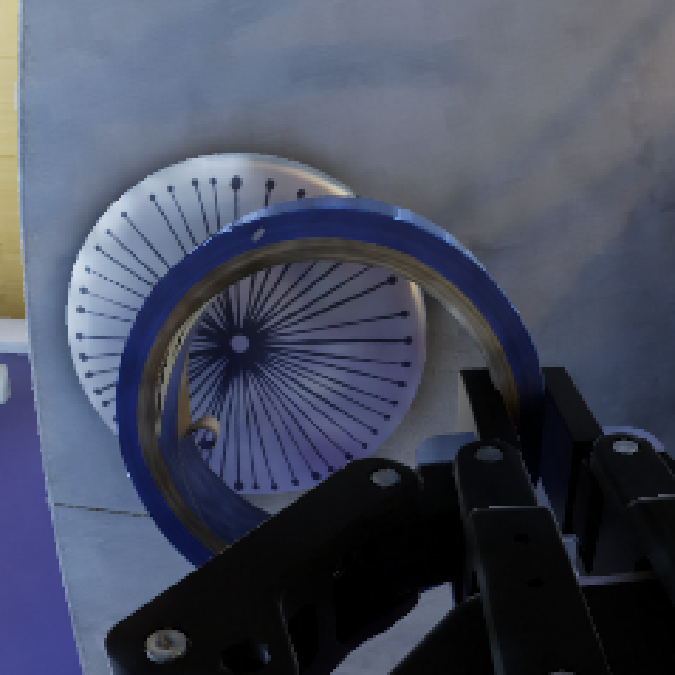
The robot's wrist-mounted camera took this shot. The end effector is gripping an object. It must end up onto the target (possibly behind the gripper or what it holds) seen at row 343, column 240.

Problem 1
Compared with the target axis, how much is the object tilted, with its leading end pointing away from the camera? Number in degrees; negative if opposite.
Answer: 6

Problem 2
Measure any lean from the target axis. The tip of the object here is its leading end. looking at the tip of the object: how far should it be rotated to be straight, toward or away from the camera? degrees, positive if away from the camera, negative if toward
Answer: -6°

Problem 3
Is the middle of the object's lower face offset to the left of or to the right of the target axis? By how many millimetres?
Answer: 26 mm right

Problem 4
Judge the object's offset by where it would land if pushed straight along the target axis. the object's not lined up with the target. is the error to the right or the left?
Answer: to the right
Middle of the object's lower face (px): (333, 393)
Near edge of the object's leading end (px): (379, 200)
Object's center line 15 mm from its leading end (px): (330, 417)
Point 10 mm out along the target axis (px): (235, 358)
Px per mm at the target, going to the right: 3.6
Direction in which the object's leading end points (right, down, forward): [0.00, -0.24, 0.97]
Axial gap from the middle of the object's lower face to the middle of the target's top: 29 mm
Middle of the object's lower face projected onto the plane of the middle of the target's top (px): (335, 346)
